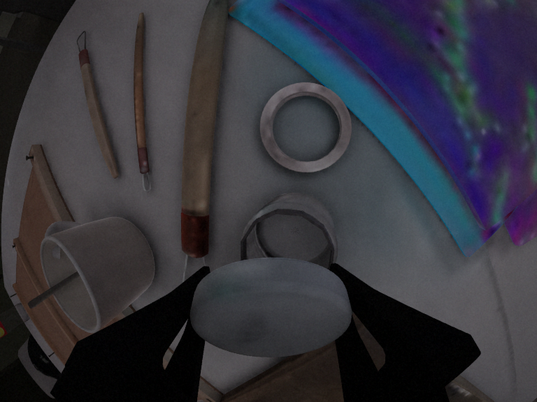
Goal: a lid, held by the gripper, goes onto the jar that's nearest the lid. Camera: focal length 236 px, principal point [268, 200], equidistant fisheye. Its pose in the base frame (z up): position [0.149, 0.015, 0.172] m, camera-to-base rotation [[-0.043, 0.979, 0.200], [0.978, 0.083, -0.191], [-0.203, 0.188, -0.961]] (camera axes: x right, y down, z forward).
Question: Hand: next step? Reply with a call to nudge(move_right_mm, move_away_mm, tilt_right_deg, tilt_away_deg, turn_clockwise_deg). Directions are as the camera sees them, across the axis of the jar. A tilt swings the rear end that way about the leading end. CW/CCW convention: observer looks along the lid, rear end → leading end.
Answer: nudge(-0.9, -2.2, -16, -19, 0)

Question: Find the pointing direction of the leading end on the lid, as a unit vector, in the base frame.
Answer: [-0.36, -0.21, -0.91]

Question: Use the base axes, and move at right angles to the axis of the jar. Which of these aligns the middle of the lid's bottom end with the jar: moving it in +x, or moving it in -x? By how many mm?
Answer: -x, 2.4 mm

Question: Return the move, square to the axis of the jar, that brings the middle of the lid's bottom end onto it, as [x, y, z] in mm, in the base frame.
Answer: [-2.4, -0.4, 0.0]

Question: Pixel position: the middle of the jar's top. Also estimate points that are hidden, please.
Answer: [285, 258]

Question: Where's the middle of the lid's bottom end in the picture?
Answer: [270, 308]

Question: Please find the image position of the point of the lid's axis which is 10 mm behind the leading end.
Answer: [271, 330]

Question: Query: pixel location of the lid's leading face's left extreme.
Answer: [194, 299]

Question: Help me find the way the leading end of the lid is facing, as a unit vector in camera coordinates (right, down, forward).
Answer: [-0.01, -0.54, 0.84]

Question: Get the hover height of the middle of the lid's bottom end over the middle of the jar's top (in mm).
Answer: 44.6 mm

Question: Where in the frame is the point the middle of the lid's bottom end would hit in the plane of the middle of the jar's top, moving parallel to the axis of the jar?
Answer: [286, 261]

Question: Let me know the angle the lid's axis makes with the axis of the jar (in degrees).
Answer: 24.5°
